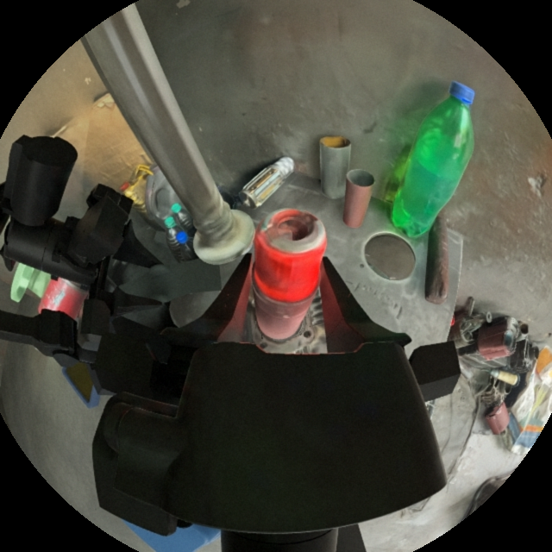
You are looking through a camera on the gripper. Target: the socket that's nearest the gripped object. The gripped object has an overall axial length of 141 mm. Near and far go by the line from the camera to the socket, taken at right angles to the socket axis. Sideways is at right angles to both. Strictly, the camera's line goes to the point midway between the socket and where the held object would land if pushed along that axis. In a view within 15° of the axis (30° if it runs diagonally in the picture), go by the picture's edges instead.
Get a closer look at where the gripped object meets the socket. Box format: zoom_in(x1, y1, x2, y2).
zoom_in(180, 210, 340, 370)
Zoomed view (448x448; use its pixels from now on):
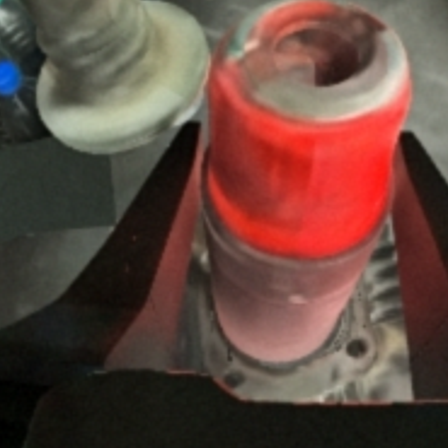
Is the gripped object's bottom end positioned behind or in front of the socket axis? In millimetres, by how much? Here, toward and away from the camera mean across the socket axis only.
in front, 0.3 mm
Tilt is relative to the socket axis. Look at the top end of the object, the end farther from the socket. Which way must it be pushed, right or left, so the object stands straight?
Left
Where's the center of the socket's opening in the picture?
[282, 310]
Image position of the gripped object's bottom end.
[277, 303]
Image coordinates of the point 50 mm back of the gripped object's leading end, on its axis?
[285, 252]
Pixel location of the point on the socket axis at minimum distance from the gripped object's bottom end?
[277, 302]
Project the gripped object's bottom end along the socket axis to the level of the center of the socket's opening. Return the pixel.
[281, 311]
